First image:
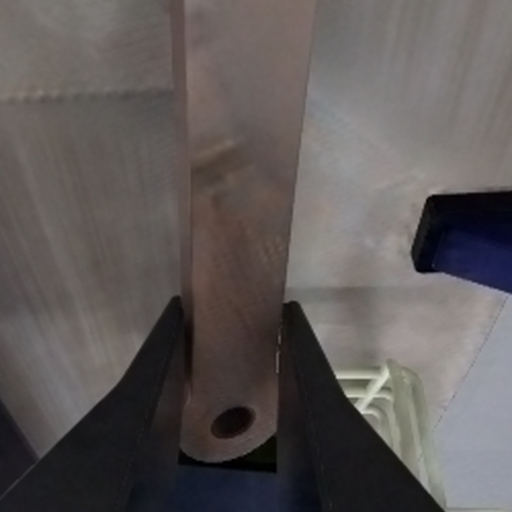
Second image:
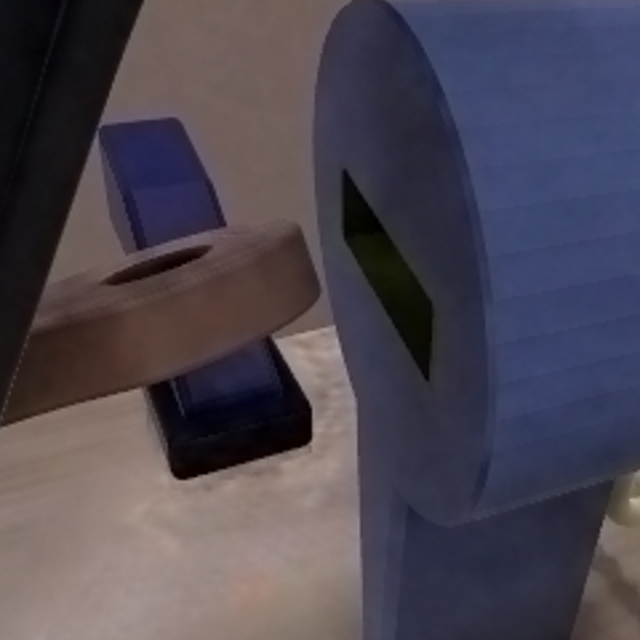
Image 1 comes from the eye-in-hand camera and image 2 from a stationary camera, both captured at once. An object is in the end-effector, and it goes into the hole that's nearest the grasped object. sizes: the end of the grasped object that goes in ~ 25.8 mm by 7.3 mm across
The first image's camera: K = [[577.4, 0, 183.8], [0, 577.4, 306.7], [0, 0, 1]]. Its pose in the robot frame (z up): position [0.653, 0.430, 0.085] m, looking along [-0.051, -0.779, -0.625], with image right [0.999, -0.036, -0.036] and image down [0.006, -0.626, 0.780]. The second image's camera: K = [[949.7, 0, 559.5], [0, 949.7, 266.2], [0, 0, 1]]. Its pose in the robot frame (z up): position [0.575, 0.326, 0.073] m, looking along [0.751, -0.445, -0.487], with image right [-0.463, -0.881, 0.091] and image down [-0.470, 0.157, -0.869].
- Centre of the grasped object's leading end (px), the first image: (226,447)
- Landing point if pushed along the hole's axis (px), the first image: (225,461)
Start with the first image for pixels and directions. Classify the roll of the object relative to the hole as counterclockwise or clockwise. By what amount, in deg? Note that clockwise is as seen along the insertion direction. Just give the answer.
Counterclockwise, 24°
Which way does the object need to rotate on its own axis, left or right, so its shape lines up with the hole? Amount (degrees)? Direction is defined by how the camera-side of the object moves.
Left, 24°
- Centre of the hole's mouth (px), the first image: (226,450)
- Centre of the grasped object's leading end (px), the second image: (309,254)
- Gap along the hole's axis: 7.4 mm
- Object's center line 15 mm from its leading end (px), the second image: (150,308)
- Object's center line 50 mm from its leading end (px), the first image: (233,270)
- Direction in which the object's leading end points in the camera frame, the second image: [0.88, -0.33, 0.33]
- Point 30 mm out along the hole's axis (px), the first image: (229,386)
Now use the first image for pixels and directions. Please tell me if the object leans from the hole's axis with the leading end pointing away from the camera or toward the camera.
Toward
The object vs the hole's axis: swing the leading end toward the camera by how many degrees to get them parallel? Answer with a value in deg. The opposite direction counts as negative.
-12
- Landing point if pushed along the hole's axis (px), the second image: (383,243)
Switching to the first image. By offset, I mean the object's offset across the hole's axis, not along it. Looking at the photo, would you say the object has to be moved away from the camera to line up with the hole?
Yes
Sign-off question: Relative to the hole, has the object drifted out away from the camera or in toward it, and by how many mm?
In toward the camera, 2.8 mm
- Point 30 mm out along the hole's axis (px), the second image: (52,320)
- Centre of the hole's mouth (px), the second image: (382,266)
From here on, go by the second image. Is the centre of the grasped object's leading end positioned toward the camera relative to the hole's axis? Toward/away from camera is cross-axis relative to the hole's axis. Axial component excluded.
Yes
